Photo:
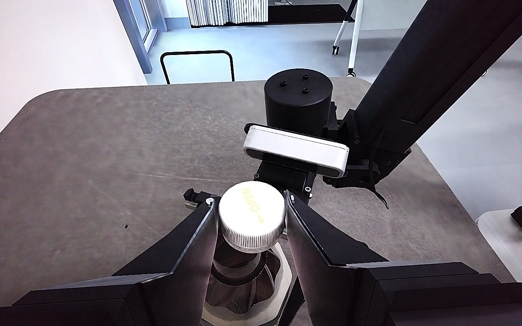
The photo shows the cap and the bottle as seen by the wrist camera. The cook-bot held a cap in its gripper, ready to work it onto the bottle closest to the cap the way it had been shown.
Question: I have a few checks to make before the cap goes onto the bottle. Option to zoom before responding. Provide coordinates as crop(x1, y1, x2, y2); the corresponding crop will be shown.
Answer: crop(140, 160, 290, 310)
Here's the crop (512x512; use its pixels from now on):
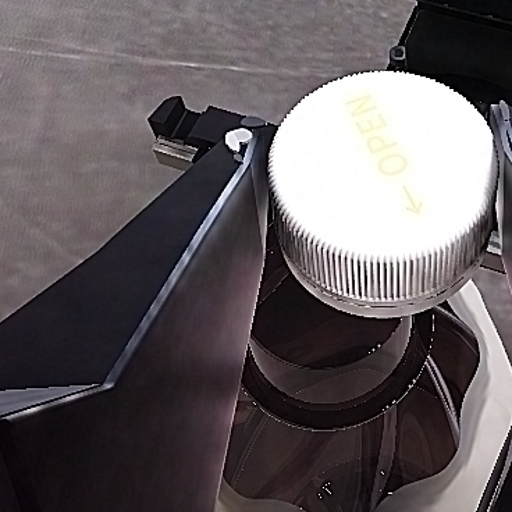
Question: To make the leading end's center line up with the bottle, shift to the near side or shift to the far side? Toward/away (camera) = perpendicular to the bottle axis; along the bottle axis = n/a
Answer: Near side
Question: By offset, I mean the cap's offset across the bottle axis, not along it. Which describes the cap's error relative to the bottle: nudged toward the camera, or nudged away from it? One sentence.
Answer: It's nudged away from the camera.
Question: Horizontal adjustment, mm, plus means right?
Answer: -9.2 mm
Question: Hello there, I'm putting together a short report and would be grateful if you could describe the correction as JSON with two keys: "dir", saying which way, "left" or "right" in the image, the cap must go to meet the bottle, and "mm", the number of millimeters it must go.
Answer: {"dir": "left", "mm": 9.2}
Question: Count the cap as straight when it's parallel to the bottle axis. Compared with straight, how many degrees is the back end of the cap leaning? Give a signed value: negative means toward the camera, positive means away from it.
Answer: +3°
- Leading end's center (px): (384, 217)
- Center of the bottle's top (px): (324, 279)
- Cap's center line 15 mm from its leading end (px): (383, 154)
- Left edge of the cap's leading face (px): (277, 229)
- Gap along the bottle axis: 0.52 cm
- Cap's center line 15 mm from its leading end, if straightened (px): (383, 159)
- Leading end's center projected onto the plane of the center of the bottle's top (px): (385, 235)
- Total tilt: 3°
